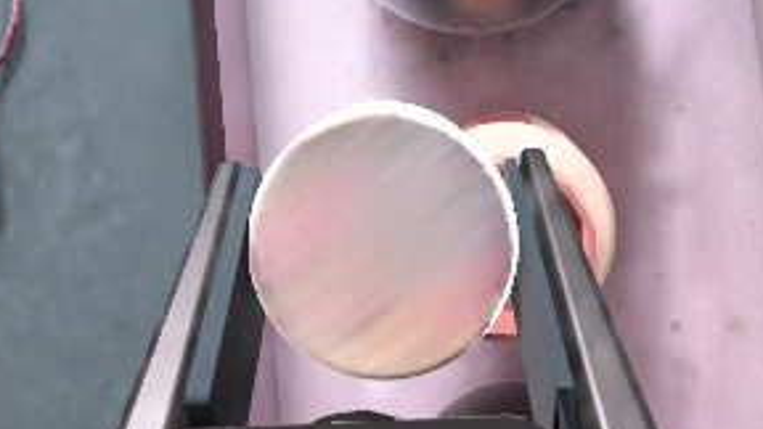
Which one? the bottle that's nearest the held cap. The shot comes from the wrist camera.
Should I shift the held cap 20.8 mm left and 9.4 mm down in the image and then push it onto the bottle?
Not yet. That move goes the wrong way. Swing the held cap's back end 9 degrees left, pivoting on its leading end. Shift the held cap 20.8 mm right and 9.4 mm down in the image. Then guide it straight on.
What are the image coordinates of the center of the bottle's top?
(507, 251)
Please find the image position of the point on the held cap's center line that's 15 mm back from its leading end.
(383, 237)
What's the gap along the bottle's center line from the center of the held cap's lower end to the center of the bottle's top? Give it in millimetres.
Can't tell exactly from nearly end-on: probably 10 to 26 mm. A side view would help.
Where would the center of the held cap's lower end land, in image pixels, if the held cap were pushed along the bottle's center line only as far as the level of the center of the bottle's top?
(402, 200)
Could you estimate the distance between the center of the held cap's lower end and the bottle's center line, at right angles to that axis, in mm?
22.9 mm
